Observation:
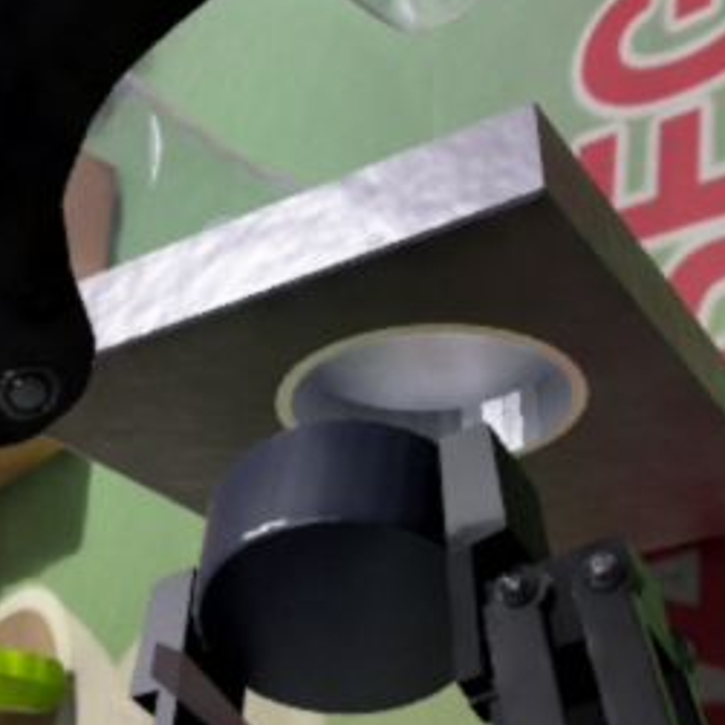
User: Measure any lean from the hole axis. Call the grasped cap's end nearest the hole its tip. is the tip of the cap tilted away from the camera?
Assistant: yes
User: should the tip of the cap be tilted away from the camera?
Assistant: no
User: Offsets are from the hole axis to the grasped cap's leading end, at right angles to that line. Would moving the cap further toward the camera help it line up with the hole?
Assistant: No
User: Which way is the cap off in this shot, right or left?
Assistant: It's off to the left.
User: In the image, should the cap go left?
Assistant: No
